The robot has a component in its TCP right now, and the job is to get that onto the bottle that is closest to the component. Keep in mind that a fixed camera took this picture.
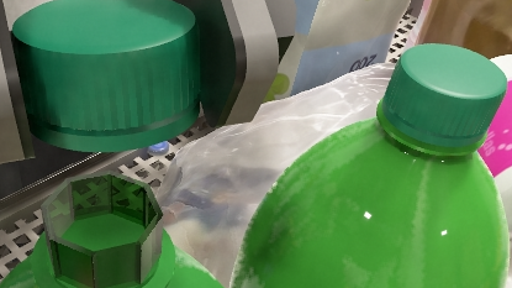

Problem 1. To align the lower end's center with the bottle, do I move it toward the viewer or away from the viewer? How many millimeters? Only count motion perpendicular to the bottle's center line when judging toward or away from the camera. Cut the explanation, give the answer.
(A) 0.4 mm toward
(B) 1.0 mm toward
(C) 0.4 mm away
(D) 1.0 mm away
D
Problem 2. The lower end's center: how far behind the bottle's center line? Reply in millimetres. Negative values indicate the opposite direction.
-1.0
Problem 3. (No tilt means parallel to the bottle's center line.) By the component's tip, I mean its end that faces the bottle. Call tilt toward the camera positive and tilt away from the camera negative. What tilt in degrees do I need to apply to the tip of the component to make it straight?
-9°
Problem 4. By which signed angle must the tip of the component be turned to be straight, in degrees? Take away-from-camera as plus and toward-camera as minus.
+9°
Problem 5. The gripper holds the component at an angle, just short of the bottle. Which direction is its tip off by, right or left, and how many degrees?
Right, 3 degrees
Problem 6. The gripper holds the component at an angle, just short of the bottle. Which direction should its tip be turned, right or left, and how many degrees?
Left, 3 degrees
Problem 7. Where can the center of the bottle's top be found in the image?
x=102, y=210
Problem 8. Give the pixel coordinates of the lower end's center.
x=112, y=108
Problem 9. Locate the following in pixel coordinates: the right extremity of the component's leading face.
x=199, y=102
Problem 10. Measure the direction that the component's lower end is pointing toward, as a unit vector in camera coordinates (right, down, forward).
[0.02, 0.80, 0.60]
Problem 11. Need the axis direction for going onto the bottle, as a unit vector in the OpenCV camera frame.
[-0.05, 0.70, 0.71]
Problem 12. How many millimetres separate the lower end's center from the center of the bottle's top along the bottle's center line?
26.6 mm
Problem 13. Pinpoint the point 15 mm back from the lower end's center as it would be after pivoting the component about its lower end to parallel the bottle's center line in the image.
x=110, y=30
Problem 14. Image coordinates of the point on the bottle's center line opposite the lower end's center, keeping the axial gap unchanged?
x=96, y=105
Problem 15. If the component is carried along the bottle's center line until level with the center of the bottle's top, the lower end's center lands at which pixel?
x=115, y=213
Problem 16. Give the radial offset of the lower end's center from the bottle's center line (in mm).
3.0 mm
